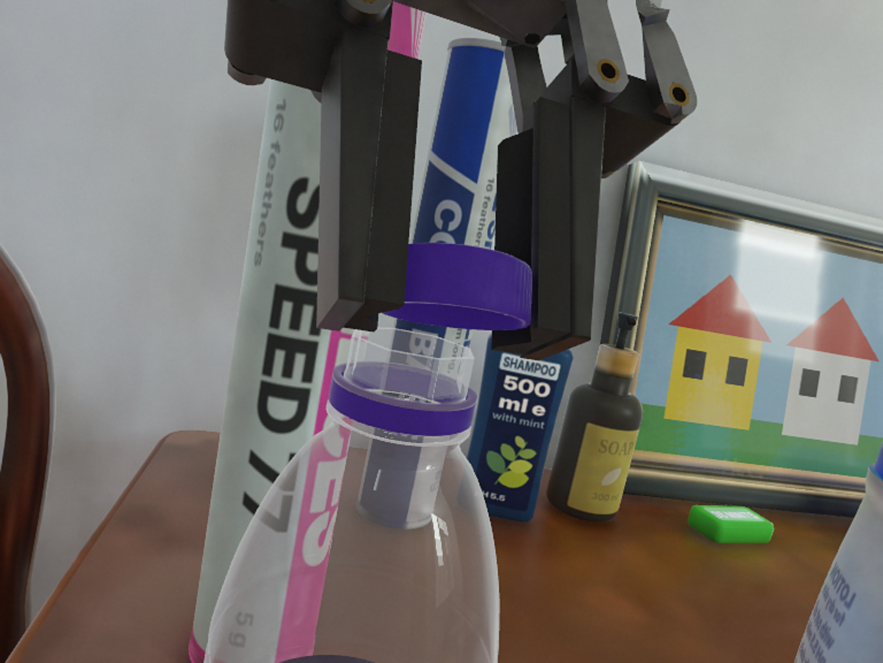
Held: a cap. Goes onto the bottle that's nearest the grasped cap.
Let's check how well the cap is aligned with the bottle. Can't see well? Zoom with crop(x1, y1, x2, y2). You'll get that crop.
crop(300, 170, 600, 470)
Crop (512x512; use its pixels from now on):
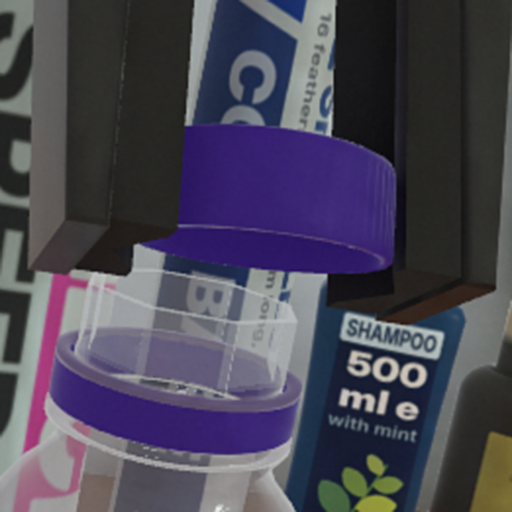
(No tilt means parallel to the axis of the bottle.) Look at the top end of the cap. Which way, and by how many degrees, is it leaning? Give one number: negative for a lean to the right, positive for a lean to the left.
+5°
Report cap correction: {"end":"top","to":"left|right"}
{"end":"top","to":"right"}
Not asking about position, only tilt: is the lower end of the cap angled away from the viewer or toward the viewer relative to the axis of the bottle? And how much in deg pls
Toward, 17°
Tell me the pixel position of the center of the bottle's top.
[193, 294]
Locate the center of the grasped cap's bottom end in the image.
[258, 251]
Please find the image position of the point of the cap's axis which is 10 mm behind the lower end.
[267, 172]
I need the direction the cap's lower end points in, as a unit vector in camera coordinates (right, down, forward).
[-0.11, 0.99, -0.13]
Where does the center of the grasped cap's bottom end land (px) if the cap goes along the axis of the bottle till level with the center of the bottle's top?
[247, 305]
